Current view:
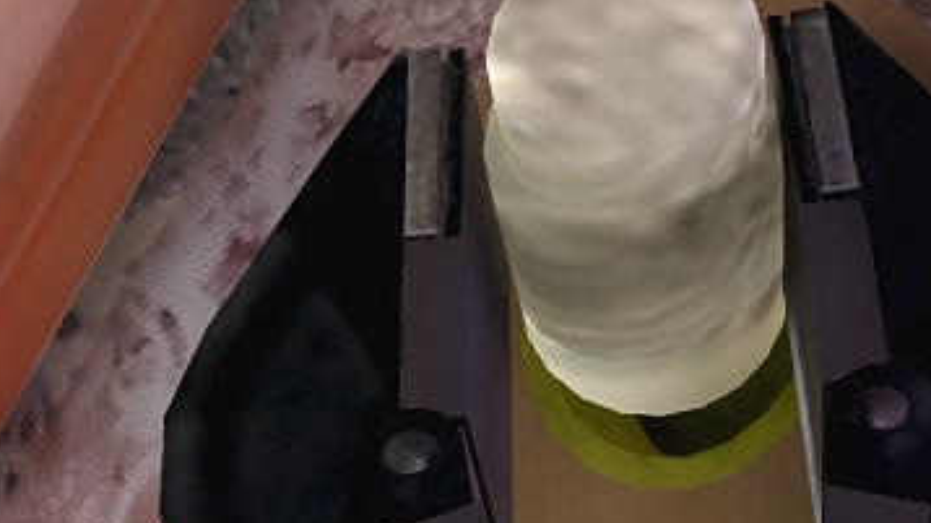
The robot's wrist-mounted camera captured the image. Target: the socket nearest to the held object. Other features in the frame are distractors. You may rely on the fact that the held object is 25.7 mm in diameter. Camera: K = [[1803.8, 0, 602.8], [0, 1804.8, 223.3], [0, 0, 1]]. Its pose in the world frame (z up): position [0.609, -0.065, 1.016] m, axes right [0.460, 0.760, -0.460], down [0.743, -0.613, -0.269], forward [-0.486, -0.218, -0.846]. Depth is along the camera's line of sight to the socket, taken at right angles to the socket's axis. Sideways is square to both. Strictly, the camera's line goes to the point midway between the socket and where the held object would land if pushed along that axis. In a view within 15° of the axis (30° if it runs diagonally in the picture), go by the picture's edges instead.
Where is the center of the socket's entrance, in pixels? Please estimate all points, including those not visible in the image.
(674, 311)
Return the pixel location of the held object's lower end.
(655, 301)
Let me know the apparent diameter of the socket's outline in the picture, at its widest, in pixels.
293
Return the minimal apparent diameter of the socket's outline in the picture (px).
255
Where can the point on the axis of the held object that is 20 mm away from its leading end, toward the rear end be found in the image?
(642, 196)
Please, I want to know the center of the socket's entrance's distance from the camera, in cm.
18.2 cm
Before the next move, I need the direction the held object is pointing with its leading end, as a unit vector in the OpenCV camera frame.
[0.08, 0.51, 0.86]
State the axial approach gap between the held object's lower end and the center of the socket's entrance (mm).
5.2
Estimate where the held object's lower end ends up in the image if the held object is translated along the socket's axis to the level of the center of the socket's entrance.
(677, 313)
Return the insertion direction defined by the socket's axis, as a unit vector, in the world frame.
[0.00, 0.00, -1.00]
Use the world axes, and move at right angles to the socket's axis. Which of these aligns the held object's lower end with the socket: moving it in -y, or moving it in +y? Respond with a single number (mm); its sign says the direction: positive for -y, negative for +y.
0.2
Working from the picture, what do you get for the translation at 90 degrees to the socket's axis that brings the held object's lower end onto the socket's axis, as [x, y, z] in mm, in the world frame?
[-0.4, -0.2, 0.0]
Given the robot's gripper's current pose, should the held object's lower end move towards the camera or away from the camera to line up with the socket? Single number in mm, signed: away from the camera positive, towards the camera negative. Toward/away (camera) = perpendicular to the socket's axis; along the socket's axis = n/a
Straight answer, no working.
0.4
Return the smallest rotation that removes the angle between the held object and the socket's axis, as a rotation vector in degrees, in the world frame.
[26, 0, 0]
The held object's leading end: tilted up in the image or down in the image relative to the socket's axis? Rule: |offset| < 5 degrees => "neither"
down
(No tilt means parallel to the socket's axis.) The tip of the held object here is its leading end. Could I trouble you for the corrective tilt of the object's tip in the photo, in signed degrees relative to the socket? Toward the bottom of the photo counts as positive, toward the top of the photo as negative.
-23°
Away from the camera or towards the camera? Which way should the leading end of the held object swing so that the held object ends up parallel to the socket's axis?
towards
